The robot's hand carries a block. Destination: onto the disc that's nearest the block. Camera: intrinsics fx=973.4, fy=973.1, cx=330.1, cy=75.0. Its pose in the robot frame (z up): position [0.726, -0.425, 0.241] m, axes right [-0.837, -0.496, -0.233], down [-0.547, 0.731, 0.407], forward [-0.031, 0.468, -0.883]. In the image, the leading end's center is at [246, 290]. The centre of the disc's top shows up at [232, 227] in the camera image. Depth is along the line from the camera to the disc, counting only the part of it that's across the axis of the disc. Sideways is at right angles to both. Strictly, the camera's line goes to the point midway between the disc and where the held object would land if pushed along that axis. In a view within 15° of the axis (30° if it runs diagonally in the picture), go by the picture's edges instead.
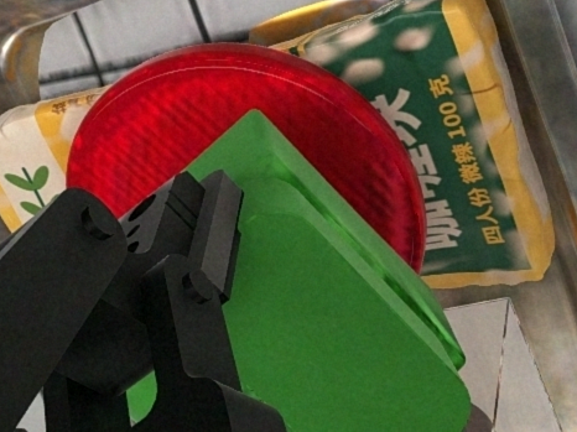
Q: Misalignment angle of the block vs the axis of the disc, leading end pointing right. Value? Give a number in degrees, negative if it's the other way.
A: -14.8
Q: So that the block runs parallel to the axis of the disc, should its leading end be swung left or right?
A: right
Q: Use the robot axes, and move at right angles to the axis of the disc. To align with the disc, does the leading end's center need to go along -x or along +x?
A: +x
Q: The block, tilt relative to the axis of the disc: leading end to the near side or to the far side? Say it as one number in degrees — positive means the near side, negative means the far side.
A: -21.9
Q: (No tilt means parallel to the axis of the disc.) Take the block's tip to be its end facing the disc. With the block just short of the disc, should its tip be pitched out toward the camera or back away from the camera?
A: Out toward the camera
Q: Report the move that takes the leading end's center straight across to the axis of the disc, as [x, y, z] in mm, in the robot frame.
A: [9.9, 8.8, 0.0]
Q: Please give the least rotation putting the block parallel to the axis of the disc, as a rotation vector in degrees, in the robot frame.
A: [-23, 13, 0]
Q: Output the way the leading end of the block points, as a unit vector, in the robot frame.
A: [0.22, 0.38, -0.90]
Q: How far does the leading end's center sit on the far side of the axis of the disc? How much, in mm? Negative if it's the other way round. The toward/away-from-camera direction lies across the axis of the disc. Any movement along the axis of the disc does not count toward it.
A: -8.0
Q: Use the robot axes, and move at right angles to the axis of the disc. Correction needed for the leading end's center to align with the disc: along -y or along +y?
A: +y
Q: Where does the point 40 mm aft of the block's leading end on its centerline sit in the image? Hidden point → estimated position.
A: [264, 377]
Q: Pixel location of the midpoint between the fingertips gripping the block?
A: [306, 329]
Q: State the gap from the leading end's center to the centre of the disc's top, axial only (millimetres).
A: 27.6 mm
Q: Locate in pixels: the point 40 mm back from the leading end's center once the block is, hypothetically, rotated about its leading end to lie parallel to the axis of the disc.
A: [183, 412]
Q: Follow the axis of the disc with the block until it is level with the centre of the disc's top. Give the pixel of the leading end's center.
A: [279, 225]
